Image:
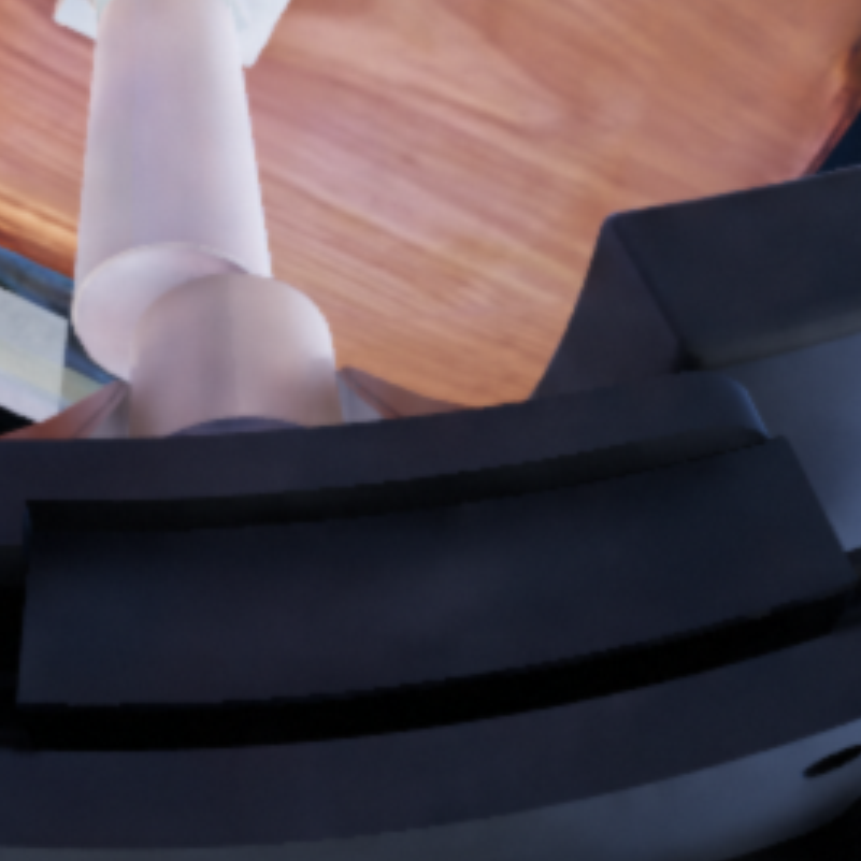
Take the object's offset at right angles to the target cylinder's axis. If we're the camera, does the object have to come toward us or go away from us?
toward us
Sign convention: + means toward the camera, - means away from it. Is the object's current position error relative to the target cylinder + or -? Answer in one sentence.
The error is -.
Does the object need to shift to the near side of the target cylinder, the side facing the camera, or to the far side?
near
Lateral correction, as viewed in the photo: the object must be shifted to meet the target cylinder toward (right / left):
Left
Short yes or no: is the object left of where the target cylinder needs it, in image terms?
No
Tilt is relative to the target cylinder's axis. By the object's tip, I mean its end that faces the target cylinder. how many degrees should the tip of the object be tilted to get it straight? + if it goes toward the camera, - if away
+4°
